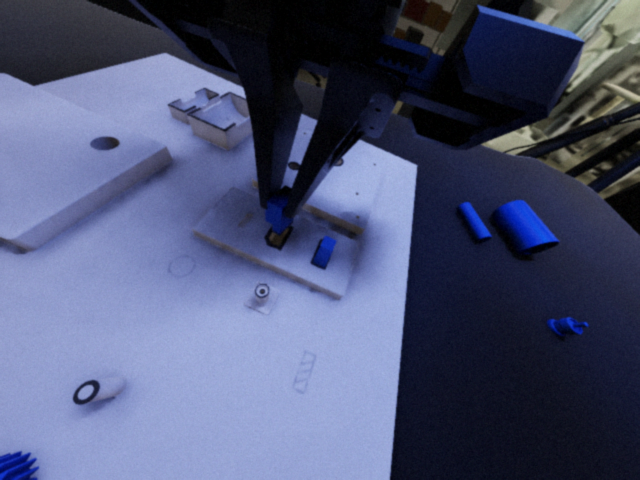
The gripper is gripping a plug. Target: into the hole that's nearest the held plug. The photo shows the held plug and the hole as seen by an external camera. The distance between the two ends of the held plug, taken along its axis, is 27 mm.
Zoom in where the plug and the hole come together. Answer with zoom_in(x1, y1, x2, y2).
zoom_in(230, 150, 330, 250)
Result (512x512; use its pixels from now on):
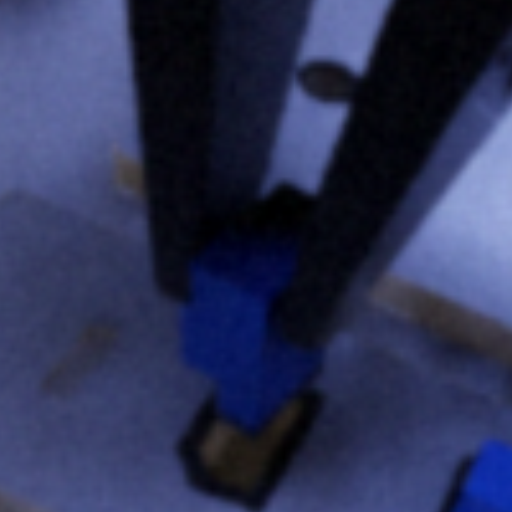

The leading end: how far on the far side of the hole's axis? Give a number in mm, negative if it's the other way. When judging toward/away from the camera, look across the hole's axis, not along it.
0.0

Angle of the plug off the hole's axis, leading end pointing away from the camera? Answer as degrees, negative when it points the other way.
-9.5

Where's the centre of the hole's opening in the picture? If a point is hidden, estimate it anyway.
[250, 432]

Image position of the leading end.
[265, 393]

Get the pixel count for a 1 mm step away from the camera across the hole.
5.6

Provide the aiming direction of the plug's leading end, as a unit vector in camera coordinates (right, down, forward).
[-0.20, 0.65, 0.73]

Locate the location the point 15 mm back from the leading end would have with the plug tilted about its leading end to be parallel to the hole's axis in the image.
[273, 326]

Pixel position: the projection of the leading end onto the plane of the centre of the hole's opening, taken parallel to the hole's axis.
[261, 433]

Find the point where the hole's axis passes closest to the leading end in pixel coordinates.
[253, 392]
